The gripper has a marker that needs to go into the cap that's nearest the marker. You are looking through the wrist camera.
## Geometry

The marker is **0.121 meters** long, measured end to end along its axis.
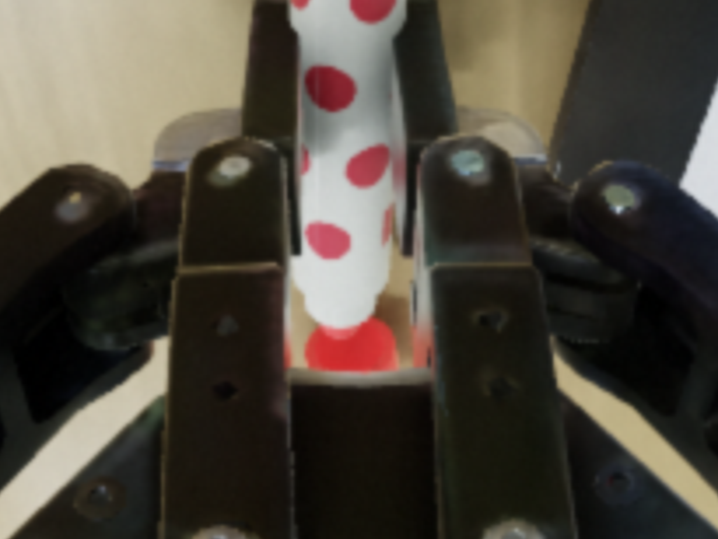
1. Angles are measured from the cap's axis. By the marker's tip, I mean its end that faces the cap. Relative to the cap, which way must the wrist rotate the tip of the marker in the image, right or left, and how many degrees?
Right, 9 degrees
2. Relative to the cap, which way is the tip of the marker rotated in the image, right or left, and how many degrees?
Left, 9 degrees
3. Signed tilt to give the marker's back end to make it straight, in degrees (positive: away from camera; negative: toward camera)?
+2°
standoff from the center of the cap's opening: 8.4 mm
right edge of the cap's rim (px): [384, 340]
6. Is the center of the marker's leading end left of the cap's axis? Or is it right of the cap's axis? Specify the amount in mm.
1.2 mm left
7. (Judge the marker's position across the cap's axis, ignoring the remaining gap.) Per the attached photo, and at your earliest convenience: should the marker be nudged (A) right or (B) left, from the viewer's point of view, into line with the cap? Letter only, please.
A
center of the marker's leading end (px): [339, 329]
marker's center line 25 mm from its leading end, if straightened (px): [319, 232]
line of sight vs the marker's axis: 42°
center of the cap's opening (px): [349, 347]
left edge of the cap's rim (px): [314, 354]
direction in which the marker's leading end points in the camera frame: [-0.03, 0.75, 0.67]
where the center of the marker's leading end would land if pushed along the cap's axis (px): [345, 359]
